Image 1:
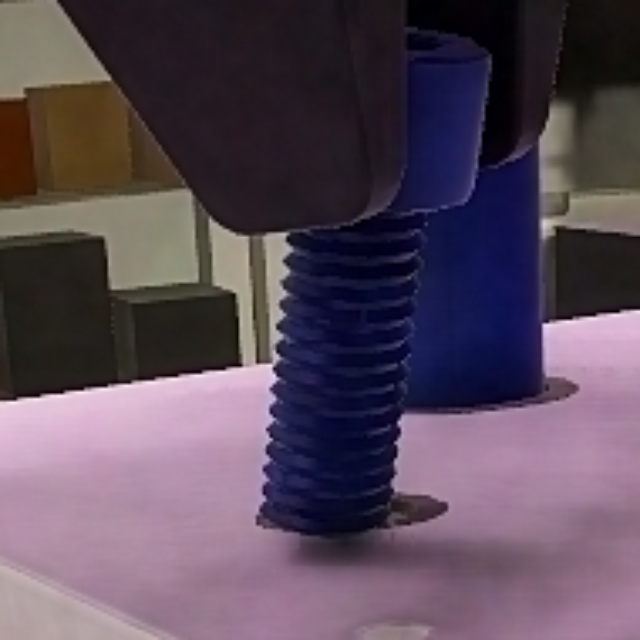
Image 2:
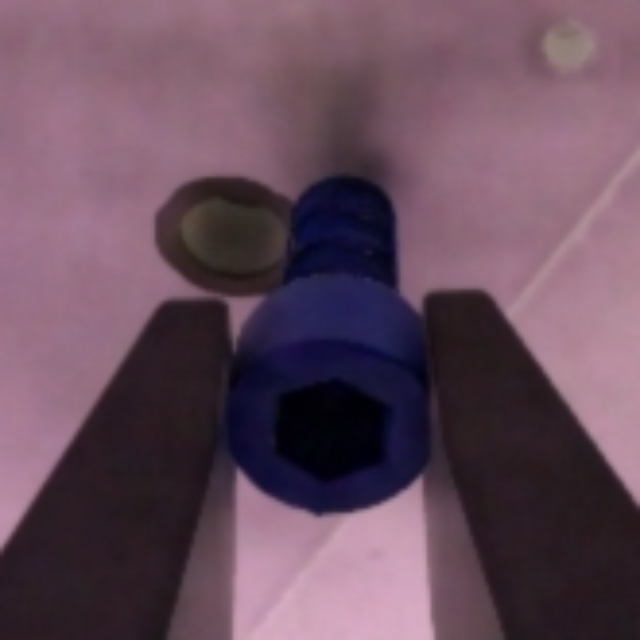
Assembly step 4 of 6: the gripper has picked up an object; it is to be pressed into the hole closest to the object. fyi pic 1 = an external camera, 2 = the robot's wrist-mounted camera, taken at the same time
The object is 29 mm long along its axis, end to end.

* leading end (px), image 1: (324, 516)
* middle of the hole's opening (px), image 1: (351, 511)
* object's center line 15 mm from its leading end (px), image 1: (352, 278)
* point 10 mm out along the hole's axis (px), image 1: (344, 361)
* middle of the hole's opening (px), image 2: (234, 239)
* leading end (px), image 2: (344, 219)
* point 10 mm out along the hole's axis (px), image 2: (215, 324)
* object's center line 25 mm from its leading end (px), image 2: (327, 398)
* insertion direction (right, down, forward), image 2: [0.02, -0.60, 0.80]
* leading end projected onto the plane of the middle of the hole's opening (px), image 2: (345, 205)
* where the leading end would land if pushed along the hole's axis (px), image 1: (326, 545)
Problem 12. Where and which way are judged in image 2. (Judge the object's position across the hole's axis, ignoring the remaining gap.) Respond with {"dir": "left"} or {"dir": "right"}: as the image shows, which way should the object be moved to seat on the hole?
{"dir": "left"}
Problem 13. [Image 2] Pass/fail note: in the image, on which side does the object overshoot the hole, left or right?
Right
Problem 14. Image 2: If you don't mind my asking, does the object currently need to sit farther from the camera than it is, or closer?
farther
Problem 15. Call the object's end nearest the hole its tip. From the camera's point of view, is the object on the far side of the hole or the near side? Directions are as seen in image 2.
The near side
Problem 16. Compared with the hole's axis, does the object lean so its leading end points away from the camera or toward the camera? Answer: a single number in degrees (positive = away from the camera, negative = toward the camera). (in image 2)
13
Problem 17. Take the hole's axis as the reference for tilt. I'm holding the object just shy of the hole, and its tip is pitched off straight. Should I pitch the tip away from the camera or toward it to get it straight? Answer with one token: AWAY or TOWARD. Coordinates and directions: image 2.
TOWARD
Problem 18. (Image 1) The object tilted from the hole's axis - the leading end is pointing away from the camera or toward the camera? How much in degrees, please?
away, 9 degrees
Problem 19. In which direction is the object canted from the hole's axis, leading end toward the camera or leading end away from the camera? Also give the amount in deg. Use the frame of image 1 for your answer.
away, 9 degrees
